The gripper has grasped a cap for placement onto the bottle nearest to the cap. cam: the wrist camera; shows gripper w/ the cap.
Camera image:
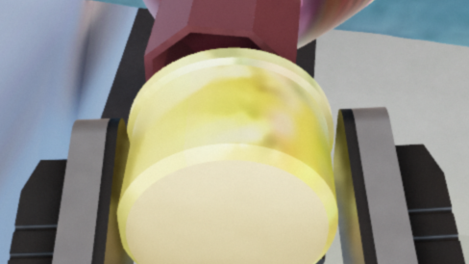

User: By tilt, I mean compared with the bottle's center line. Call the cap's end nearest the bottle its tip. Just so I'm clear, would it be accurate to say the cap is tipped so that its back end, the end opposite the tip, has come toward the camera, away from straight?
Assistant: Yes

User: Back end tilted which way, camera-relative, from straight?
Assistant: Toward the camera.

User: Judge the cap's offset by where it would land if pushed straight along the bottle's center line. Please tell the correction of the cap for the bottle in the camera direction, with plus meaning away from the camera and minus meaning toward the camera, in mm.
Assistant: +0.7 mm

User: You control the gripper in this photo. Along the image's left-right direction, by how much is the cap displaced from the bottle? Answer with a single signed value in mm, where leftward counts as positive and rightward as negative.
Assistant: -3.2 mm

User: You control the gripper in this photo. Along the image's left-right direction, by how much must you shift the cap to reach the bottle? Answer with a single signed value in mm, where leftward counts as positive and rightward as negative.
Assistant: +3.2 mm

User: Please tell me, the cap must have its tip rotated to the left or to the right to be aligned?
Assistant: To the right.

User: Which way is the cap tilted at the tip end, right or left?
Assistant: Left
